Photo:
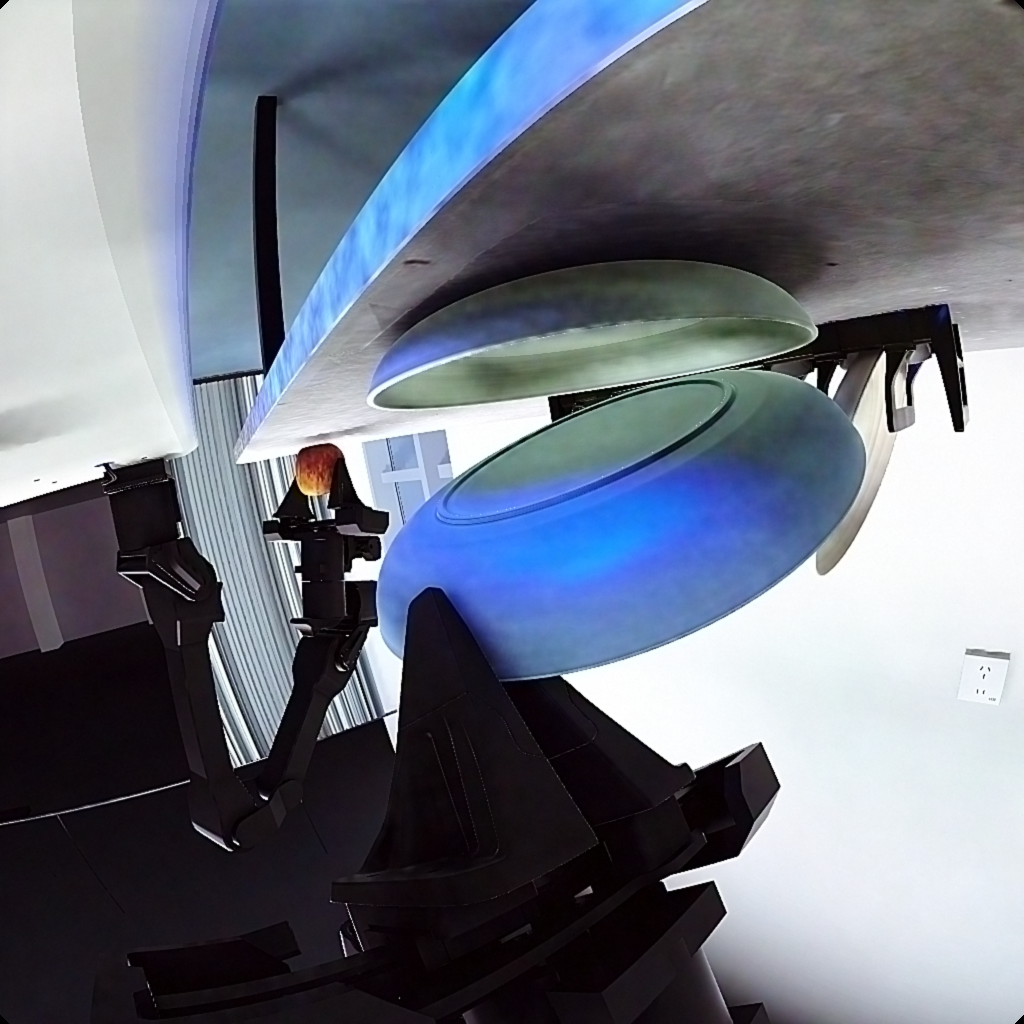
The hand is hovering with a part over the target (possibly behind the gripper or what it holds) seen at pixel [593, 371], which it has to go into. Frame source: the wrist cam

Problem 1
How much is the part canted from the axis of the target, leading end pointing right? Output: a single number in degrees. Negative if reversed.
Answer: -14

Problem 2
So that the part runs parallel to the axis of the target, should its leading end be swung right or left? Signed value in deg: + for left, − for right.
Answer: -14

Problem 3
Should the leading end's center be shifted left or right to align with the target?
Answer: right

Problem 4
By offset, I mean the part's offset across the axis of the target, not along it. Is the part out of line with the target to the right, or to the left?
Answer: left

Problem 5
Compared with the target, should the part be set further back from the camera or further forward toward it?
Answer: Further back

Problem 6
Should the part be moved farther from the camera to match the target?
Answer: Yes

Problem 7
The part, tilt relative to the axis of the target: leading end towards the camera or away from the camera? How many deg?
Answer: towards, 12°

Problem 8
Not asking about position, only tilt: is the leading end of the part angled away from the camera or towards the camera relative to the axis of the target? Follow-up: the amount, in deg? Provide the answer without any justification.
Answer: towards, 12°

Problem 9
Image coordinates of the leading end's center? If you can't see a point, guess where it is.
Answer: x=579, y=437

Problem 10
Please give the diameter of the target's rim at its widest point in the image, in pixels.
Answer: 443 px

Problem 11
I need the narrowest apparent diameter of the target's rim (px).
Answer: 60 px

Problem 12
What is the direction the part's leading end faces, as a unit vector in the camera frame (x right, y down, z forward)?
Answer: [-0.42, -0.86, -0.28]

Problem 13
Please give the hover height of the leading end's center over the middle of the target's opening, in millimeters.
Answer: 27.6 mm

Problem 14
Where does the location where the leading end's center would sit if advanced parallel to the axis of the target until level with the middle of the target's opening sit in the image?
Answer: x=568, y=365
